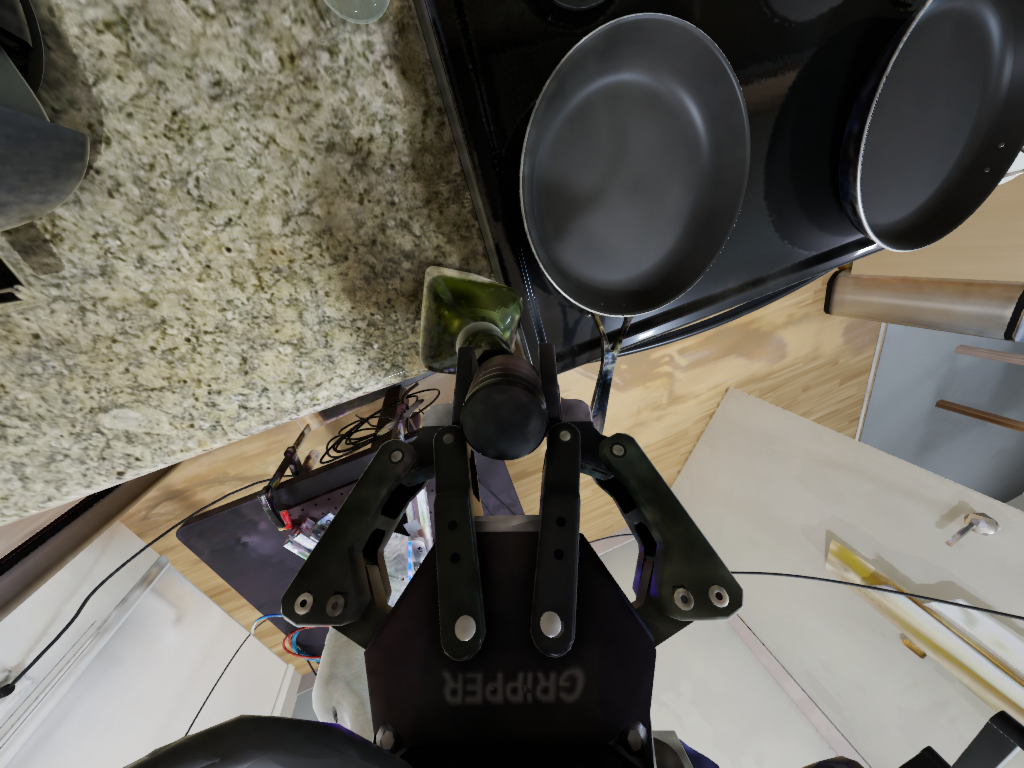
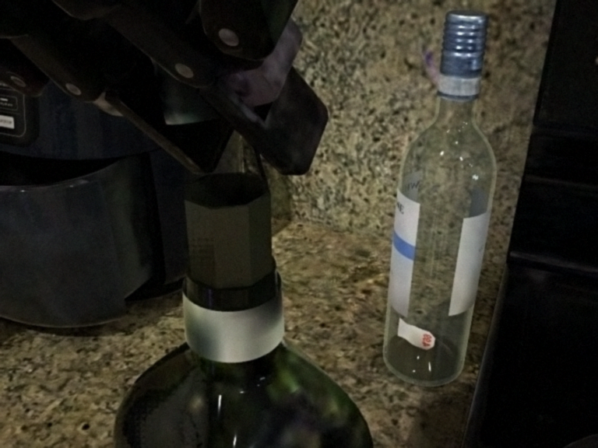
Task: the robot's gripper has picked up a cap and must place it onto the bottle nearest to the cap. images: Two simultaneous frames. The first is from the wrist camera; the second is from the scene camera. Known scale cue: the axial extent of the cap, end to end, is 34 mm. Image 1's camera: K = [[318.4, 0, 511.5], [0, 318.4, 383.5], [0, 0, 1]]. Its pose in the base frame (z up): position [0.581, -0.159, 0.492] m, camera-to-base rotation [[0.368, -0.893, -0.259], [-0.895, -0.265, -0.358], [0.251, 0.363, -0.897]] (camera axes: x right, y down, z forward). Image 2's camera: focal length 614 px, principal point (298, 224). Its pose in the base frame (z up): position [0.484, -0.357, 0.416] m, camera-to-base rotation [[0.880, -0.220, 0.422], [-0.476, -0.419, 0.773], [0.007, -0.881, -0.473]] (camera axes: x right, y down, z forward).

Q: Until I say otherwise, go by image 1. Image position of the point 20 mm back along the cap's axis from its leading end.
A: (505, 406)

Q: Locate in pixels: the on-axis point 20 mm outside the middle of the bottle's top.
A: (505, 385)

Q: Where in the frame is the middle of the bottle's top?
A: (496, 371)

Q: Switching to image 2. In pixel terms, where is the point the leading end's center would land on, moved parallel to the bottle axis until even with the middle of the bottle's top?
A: (227, 189)

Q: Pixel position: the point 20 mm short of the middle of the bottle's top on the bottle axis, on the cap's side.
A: (223, 122)

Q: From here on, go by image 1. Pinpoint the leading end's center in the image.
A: (507, 387)

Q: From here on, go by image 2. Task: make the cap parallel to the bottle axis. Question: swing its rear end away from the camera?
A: no

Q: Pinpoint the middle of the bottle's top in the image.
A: (227, 189)

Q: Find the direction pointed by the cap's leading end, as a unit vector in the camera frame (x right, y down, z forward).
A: [0.18, 0.94, 0.30]

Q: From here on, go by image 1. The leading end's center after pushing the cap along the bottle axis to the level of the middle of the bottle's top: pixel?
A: (496, 371)

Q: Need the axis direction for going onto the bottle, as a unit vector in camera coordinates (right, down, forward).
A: [-0.25, -0.36, 0.90]

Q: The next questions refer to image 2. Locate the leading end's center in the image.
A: (223, 111)
